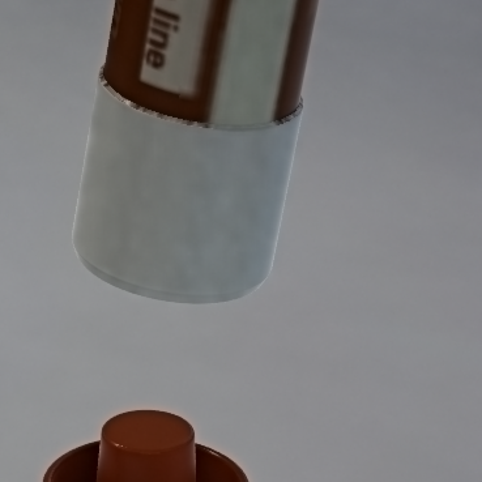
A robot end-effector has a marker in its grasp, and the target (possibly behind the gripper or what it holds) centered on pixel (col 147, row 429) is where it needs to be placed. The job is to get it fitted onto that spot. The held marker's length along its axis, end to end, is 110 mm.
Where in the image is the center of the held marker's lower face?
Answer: (169, 262)
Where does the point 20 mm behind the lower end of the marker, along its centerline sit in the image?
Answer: (206, 50)
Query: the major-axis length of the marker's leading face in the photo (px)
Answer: 202 px
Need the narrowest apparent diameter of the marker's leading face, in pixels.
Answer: 83 px
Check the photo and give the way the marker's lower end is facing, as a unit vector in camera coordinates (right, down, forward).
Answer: [-0.13, 0.87, 0.47]
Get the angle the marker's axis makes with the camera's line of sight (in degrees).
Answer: 66°
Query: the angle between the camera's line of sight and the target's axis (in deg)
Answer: 63°
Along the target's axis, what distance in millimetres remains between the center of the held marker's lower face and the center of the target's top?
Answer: 17 mm
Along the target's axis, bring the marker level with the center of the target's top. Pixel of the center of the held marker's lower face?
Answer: (164, 434)
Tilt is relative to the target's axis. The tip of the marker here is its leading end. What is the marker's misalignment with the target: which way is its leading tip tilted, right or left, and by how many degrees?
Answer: Left, 7 degrees
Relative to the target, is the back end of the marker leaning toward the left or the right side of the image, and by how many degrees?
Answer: Toward the right side, 7 degrees
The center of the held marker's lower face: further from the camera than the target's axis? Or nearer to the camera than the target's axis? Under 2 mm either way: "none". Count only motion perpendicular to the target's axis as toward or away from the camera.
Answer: none
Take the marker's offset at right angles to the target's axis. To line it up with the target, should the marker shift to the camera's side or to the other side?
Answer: the other side
